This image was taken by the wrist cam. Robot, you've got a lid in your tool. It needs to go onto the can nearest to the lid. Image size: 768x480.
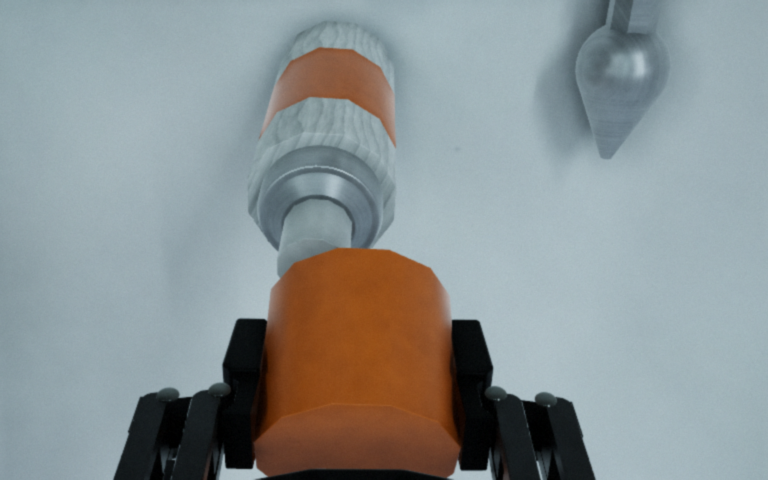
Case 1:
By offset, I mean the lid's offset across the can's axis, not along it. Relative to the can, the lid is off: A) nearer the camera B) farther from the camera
B

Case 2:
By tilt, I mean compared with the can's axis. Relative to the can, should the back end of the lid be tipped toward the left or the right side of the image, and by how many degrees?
Toward the left side, 1.8 degrees

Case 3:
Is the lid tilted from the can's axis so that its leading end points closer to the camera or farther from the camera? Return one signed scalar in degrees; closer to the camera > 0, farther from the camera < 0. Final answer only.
+14.3

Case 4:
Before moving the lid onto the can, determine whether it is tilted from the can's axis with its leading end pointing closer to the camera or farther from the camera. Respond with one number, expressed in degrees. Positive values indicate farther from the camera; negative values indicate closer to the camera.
-14.3

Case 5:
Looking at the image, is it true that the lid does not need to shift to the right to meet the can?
Yes

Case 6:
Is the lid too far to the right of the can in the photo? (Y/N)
Y

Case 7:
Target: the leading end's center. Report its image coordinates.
(359, 306)

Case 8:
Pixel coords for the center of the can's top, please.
(313, 269)

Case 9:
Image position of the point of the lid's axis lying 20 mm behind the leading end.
(358, 377)

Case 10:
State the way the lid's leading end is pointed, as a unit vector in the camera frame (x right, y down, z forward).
[0.00, -0.74, 0.68]

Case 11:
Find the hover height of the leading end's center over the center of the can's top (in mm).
12.3

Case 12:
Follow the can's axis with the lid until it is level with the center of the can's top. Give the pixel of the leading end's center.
(361, 276)

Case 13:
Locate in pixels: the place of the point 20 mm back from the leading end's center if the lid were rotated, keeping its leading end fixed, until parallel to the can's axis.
(357, 362)
